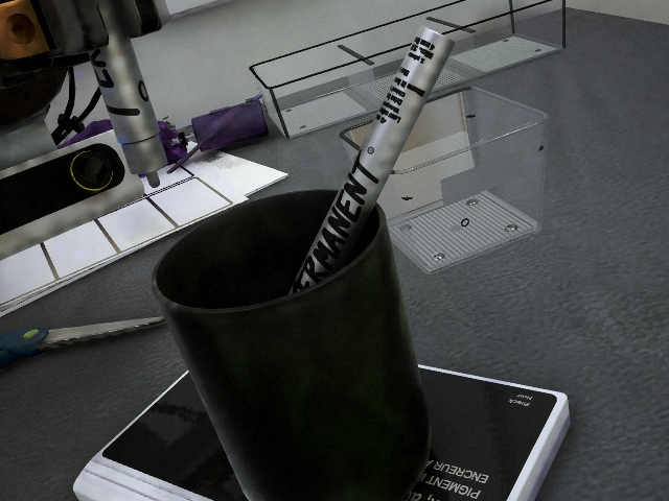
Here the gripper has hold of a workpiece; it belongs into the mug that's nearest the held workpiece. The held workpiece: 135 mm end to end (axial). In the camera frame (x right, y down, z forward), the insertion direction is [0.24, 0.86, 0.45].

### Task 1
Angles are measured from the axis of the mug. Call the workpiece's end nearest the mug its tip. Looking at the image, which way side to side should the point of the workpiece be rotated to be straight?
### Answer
Right

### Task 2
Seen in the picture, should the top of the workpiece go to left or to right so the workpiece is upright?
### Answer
left

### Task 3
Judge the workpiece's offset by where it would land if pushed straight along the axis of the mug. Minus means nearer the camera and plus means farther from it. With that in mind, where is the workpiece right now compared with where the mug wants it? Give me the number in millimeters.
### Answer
+13.6 mm

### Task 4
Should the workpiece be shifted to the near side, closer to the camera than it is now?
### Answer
Yes

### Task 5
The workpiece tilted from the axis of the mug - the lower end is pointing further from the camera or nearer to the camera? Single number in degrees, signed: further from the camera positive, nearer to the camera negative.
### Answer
-3

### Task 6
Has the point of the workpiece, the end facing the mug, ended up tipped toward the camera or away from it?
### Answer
Toward the camera

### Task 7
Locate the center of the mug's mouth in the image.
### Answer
[267, 242]

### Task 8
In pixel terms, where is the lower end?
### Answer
[156, 187]

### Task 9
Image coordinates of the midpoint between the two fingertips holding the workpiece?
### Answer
[113, 3]

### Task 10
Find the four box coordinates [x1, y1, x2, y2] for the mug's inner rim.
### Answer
[156, 190, 379, 308]

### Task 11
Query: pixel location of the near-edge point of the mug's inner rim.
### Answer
[293, 293]

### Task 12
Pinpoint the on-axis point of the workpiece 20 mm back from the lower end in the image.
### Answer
[137, 130]

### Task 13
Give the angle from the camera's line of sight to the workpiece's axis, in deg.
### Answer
75

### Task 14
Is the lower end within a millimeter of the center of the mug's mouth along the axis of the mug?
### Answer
no

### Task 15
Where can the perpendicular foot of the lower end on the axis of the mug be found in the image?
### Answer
[244, 172]

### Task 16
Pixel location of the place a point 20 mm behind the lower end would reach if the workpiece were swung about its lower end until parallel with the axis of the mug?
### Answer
[134, 132]

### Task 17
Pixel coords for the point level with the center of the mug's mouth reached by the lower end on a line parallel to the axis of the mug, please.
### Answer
[182, 255]
